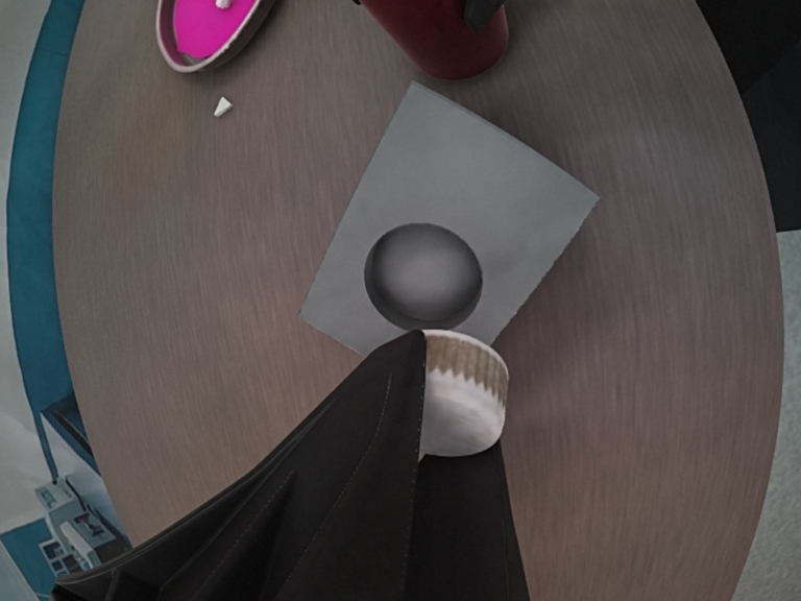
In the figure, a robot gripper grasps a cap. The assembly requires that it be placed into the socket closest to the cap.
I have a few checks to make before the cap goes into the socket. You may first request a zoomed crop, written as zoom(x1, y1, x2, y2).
zoom(290, 160, 650, 520)
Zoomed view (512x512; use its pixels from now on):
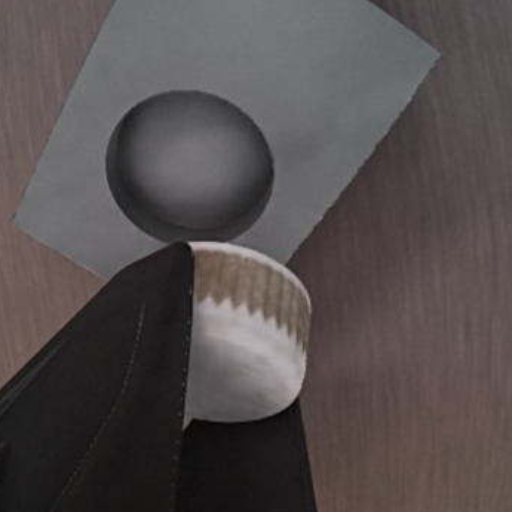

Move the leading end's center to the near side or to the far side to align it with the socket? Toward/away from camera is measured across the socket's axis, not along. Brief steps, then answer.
Leading end at (219, 303), socket at (187, 173)
Gap along the axis ≈ 31.1 mm
Pushed straight in, it lands at (235, 217)
Its miss has a component of 28.6 px to the far side
Scale that way ≈ 4.25 px/mm
Offset = 28.6 / 4.25 = 6.7 mm
Answer: Near side

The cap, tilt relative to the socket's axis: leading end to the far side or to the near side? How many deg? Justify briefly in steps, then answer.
If it were straight, the cap would be seen about 37° from end-on
It's seen about 54° from end-on
Its tail end leans 54 - 37 = 17° to the far side, so its leading end points to the near side
Answer: Near side, 17°
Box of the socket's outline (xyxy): [105, 90, 273, 247]
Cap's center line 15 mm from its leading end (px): (202, 383)
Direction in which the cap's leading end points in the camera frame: [0.23, -0.67, 0.70]
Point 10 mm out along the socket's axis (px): (179, 193)
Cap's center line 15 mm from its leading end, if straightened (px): (206, 365)
